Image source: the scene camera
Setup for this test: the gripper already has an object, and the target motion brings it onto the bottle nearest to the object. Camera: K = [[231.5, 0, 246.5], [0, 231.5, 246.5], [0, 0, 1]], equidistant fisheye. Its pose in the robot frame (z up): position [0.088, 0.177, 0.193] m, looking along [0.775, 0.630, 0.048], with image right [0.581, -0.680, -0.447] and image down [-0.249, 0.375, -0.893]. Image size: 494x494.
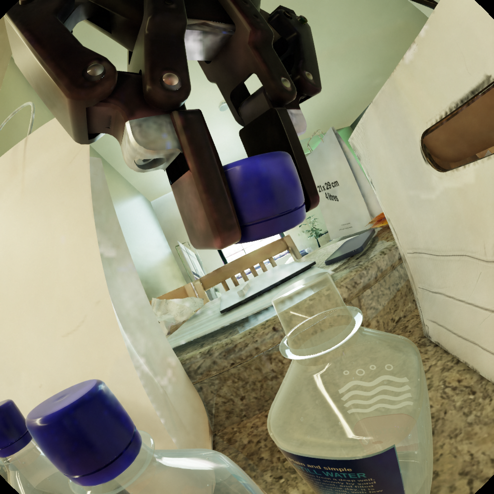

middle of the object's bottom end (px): (263,228)
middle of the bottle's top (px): (299,286)
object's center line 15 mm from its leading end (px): (250,183)
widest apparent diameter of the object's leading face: 89 px
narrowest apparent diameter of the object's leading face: 18 px
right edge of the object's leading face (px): (305,216)
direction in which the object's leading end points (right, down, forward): [0.29, 0.92, 0.25]
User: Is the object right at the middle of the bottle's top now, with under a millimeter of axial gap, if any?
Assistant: no
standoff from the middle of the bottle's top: 24 mm
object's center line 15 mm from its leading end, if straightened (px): (243,188)
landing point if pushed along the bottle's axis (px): (295,293)
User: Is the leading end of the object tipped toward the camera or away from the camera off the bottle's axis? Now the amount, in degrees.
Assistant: away, 16 degrees
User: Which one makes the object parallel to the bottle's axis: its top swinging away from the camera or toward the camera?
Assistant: away
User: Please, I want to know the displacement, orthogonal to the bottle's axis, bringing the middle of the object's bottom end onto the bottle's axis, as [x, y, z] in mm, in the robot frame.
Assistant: [6.5, 1.7, 0.0]
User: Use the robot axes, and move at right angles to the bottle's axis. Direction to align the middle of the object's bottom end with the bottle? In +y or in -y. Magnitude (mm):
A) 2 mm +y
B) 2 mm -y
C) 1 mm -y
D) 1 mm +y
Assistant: A
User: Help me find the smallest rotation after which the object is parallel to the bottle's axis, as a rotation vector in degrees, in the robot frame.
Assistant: [-18, 8, 0]
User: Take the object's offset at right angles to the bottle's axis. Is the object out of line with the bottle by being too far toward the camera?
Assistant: Yes
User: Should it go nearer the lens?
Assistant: No
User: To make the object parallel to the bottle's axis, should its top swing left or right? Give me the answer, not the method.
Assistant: left
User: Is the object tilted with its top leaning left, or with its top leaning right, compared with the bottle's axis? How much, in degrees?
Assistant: right, 11 degrees
